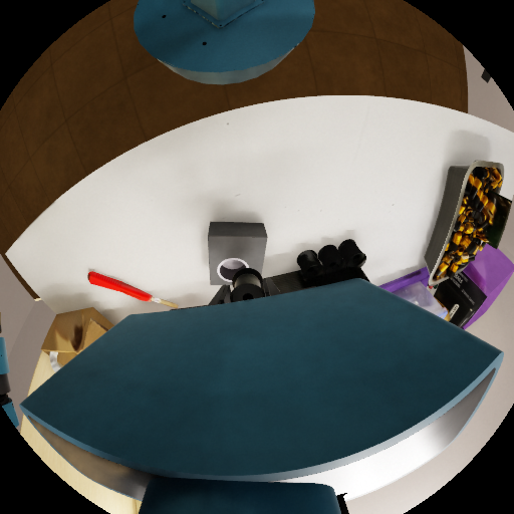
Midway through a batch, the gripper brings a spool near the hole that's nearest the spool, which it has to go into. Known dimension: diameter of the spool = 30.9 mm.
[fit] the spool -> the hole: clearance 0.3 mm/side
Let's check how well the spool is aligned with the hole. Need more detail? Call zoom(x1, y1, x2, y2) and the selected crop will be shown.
zoom(200, 230, 320, 350)
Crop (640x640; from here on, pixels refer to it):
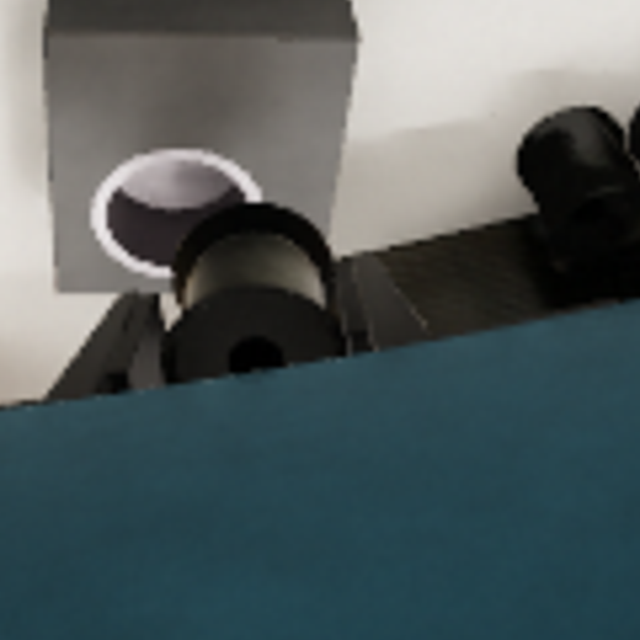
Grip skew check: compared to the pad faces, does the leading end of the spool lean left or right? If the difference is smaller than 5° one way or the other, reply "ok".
ok
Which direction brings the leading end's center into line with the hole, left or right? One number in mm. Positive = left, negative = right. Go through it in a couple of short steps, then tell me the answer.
Leading end at [253, 277], hole at [178, 216]
Gap along the axis ≈ 31.5 mm
Pushed straight in, it lands at [241, 171]
Its miss has a component of 66.8 px right
Scale that way ≈ 4.68 px/mm
Offset = 66.8 / 4.68 = 14.3 mm
Final answer: 14.3
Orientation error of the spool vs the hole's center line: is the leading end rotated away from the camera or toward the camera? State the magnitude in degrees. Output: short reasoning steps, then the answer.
If it were straight, the spool would be seen about 45° from end-on
It's seen about 26° from end-on
Its back end leans 45 - 26 = 19° toward the camera, so its leading end points away from the camera
Final answer: 19° away
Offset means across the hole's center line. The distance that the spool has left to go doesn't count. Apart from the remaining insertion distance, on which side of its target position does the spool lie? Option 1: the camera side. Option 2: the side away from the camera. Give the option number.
1
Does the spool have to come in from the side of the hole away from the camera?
No
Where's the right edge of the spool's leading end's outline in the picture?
[336, 273]
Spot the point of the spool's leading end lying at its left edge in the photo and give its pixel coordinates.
[171, 281]
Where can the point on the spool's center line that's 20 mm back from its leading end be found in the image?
[255, 329]
